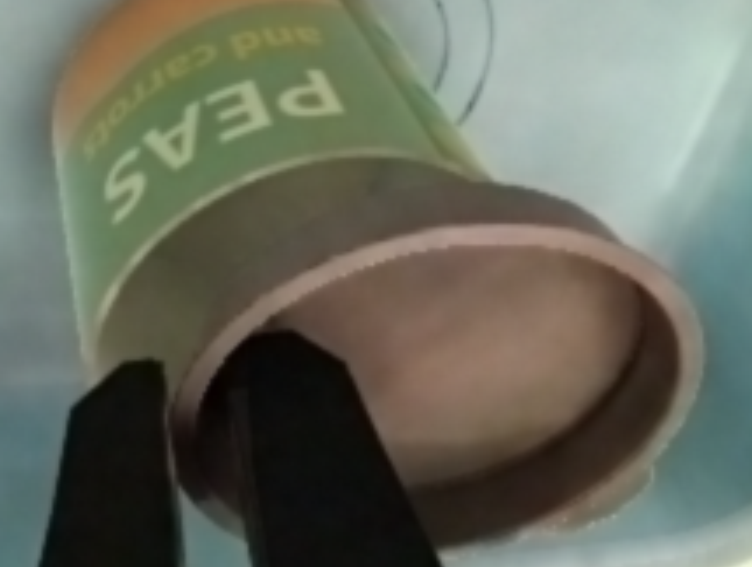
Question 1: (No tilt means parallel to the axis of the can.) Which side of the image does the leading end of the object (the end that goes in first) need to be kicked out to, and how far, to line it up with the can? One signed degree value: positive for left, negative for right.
8°
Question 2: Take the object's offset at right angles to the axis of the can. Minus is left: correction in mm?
-11 mm
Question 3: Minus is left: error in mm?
11 mm
